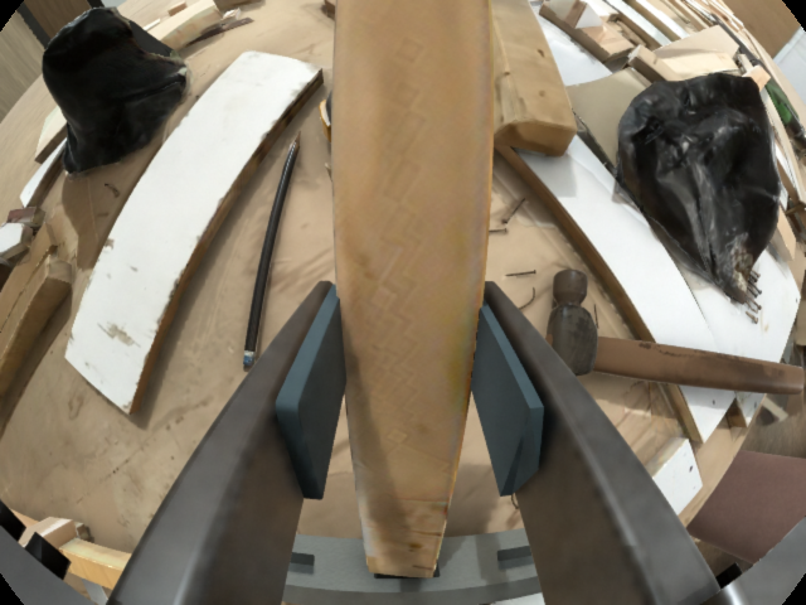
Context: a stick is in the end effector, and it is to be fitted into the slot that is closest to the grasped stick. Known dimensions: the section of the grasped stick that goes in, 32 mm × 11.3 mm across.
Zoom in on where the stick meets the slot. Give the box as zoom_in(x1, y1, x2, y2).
zoom_in(290, 405, 490, 605)
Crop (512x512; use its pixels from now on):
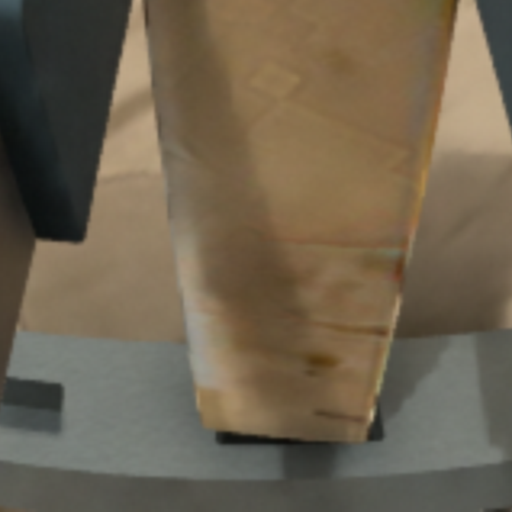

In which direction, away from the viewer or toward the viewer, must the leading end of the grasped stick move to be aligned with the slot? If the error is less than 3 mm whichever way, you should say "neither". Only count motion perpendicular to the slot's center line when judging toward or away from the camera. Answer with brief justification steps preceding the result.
Leading end at (286, 414), slot at (299, 418)
Gap along the axis ≈ 1.4 mm
Pushed straight in, it lands at (286, 416)
Its miss has a component of 1.0 px away from the viewer
Scale that way ≈ 4.31 px/mm
Offset = 1.0 / 4.31 = 0.2 mm
So: neither

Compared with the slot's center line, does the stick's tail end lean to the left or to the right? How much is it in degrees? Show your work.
Leading end at (286, 414)
50 mm back along its center line: (289, 302)
If it were straight, that would be at (290, 306)
The difference has a component of 1.7 px to the left
At about 6.61 px/mm, that's 1.7 / 6.61 = 0.3 mm
Its tail end leans asin(0.3 / 50) = 0° that way
So: 0 degrees

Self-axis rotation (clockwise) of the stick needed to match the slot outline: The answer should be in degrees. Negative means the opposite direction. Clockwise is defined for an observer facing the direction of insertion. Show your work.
Across its leading end, its midline runs from (205, 405) to (368, 420)
Matched to the slot, that would run from (204, 414) to (368, 411)
So it's rolled about 8° clockwise
So: -8
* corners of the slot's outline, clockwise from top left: (216, 392), (379, 389), (384, 440), (214, 444)
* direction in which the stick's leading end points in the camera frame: [-0.01, 0.92, 0.40]
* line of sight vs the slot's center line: 20 degrees
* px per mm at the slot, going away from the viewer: 4.3
